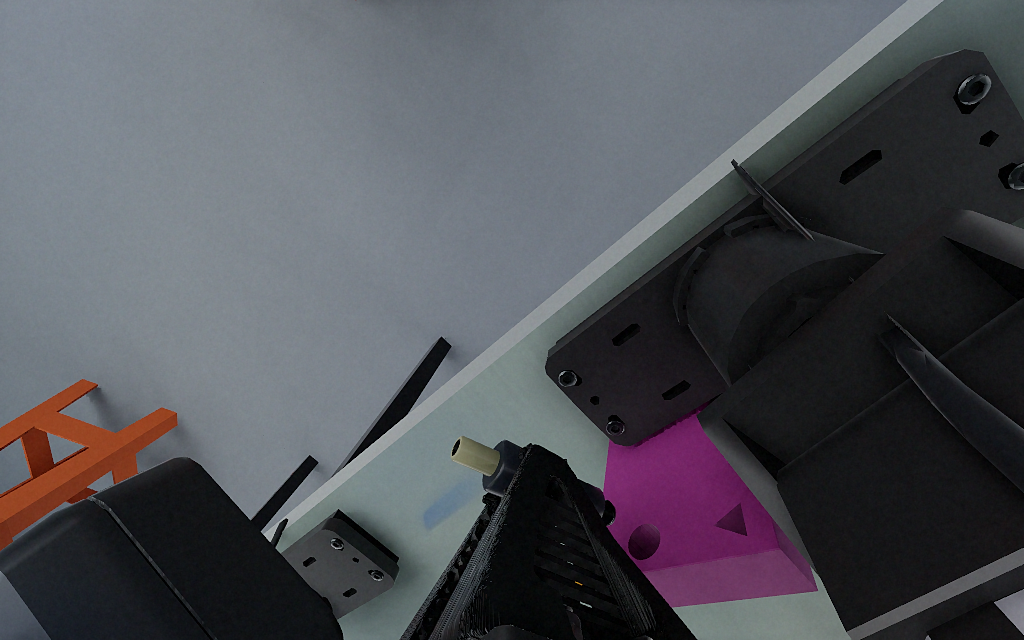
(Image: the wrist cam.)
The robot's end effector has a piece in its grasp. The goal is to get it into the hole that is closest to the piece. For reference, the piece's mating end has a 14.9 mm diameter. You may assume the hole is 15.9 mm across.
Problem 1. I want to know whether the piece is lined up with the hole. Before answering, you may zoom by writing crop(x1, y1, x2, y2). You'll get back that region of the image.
crop(580, 470, 740, 630)
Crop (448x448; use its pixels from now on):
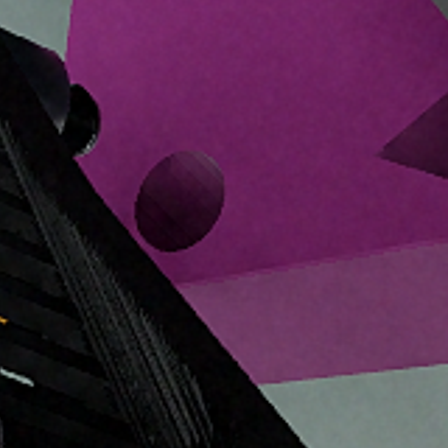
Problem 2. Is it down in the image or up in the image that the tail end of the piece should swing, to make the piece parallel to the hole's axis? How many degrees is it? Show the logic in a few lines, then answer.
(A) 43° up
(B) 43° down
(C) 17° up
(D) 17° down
Leading end at (82, 125)
10 mm back along its center line: (25, 100)
If it were straight, that would be at (36, 80)
The difference has a component of 22.5 px down in the image
At about 7.49 px/mm, that's 22.5 / 7.49 = 3.0 mm
Its tail end leans asin(3.0 / 10) = 17° that way, so its leading end points up in the image
So: C
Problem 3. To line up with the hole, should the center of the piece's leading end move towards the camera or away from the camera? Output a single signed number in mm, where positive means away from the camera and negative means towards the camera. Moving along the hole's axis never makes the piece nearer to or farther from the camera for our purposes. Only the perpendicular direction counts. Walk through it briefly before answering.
Leading end at (82, 125), hole at (178, 199)
Gap along the axis ≈ 28.4 mm
Pushed straight in, it lands at (207, 249)
Its miss has a component of 53.3 px towards the camera
Scale that way ≈ 5.63 px/mm
Offset = 53.3 / 5.63 = 9.5 mm
So: 9.5
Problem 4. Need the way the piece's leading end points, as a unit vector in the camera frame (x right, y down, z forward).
[0.84, 0.47, 0.26]
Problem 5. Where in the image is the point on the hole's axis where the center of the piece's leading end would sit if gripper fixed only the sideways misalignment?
(60, 81)
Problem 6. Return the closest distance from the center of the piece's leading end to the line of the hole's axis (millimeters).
9.7 mm
